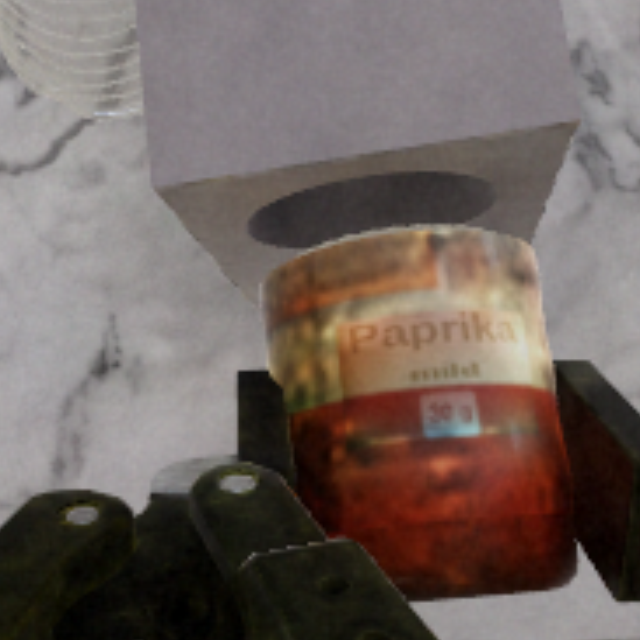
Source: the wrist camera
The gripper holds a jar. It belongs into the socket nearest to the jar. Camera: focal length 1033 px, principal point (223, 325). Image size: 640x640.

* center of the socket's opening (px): (370, 215)
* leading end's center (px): (393, 260)
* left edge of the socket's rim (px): (247, 233)
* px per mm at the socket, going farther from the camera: 1.5
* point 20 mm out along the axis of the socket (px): (384, 320)
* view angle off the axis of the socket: 74°
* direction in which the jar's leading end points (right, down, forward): [-0.08, -0.96, 0.26]
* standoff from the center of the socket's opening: 1.34 cm
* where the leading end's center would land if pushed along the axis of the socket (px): (382, 183)

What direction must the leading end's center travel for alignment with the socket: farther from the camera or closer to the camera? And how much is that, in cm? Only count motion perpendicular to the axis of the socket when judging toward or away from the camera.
Unclear from this view: somewhere between 1.60 cm farther and 2.70 cm farther. A closer look or another angle would help.

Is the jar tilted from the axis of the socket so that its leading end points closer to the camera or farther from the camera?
farther

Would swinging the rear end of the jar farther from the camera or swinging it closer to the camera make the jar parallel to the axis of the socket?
farther
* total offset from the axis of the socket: 1.80 cm
